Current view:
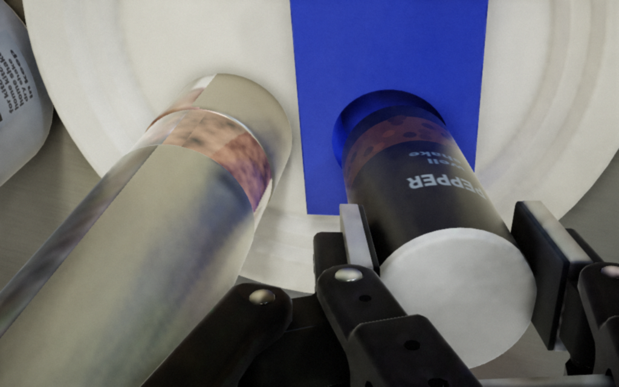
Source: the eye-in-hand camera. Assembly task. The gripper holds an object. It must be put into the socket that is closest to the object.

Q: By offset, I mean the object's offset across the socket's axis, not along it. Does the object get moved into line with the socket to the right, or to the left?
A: left
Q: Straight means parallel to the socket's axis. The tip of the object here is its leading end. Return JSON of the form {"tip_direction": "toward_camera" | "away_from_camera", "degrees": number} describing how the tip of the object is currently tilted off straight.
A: {"tip_direction": "away_from_camera", "degrees": 7}
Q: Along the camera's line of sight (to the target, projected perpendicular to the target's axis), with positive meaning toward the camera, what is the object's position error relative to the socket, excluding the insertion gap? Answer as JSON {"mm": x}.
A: {"mm": -1}
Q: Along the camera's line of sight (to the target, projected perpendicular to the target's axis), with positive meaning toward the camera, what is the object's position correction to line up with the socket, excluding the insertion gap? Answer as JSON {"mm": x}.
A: {"mm": 1}
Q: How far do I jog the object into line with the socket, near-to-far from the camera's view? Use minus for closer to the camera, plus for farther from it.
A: -1 mm
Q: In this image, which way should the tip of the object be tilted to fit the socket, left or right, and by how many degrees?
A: Right, 12 degrees
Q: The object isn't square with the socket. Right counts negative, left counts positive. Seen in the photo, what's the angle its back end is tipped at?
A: -12°
